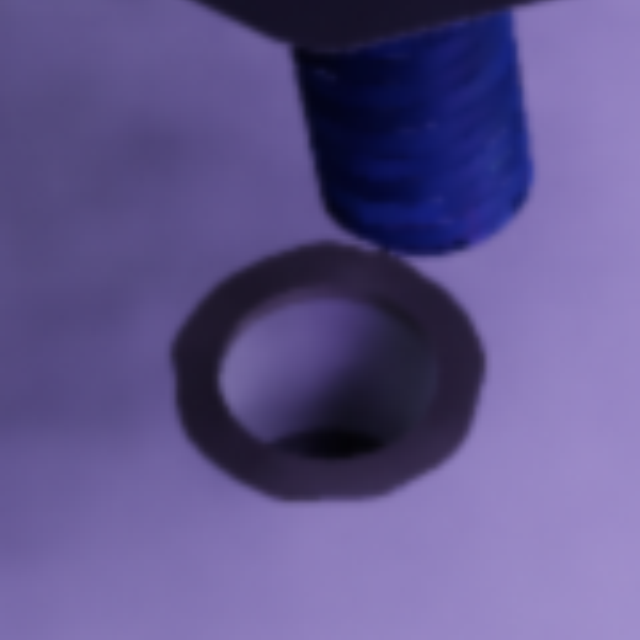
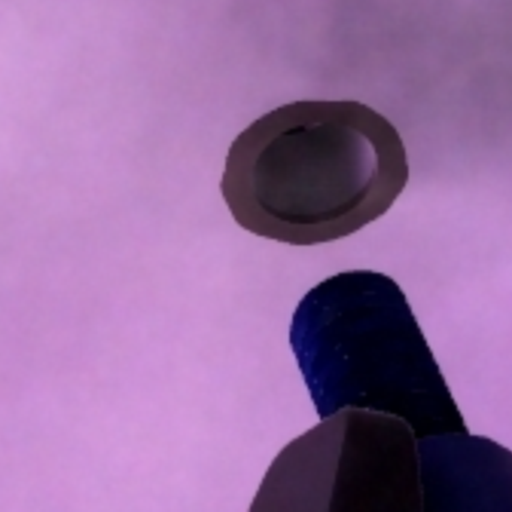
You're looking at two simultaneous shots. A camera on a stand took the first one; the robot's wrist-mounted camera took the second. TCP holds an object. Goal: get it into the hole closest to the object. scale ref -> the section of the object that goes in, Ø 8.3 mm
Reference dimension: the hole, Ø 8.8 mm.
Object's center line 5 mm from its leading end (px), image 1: [412, 95]
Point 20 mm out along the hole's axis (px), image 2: [372, 380]
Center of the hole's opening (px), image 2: [314, 173]

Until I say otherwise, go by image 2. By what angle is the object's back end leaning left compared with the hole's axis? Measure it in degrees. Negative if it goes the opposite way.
-4

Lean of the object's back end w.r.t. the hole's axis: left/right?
Right

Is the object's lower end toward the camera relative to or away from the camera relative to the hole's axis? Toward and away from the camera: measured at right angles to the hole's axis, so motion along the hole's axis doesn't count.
Away

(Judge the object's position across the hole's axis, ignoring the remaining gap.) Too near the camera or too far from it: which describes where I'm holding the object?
Too far from it.
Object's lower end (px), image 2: [346, 317]
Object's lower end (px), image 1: [427, 183]
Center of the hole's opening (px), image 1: [328, 371]
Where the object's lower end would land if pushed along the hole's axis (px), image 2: [319, 217]
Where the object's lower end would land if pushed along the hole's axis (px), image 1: [421, 345]
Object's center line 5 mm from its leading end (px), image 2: [364, 362]

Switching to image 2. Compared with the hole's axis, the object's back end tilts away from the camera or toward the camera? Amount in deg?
Toward, 7°

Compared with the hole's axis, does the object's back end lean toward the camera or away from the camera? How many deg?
Toward, 7°

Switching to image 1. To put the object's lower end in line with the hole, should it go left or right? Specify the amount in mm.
Left, 3.7 mm
